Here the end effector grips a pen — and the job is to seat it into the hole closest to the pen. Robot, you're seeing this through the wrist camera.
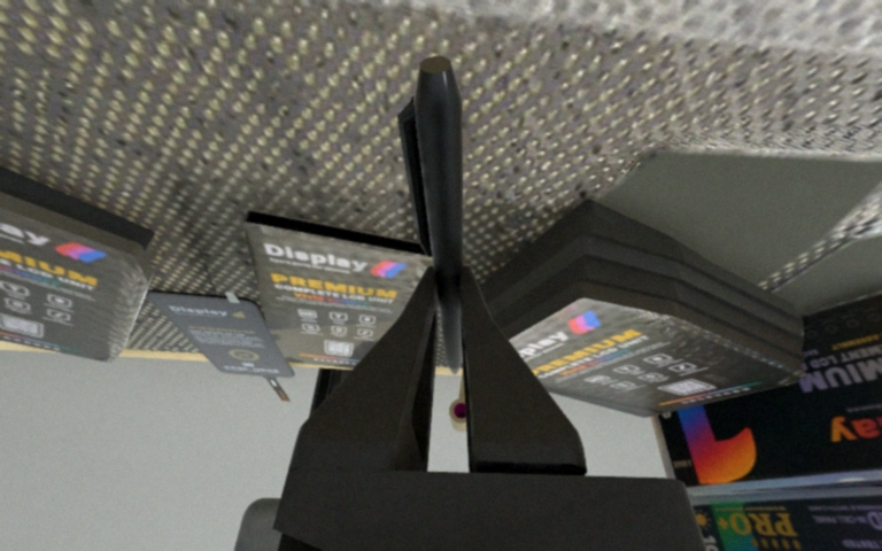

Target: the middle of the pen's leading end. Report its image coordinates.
[454, 373]
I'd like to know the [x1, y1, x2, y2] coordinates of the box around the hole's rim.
[454, 403, 467, 417]
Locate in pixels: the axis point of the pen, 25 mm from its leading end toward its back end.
[453, 357]
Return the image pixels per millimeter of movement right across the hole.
1.3
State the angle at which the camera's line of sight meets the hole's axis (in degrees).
14.7
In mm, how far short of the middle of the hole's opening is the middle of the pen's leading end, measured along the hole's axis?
Hard to tell from nearly end-on: roughly 72 to 104 mm. A side view would settle it.
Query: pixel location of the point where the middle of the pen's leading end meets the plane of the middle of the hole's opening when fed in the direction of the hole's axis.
[458, 413]
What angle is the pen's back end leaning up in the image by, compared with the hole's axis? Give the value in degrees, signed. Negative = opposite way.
-1.1
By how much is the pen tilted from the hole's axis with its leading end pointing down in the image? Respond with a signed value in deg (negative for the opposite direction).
-1.1
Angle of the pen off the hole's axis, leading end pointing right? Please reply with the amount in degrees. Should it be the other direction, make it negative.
-0.7
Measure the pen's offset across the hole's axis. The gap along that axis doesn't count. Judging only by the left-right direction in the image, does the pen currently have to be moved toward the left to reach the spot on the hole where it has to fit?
No
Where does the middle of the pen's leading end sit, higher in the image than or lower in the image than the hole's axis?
Lower
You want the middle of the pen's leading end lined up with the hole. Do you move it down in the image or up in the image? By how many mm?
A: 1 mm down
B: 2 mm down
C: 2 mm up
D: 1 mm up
C
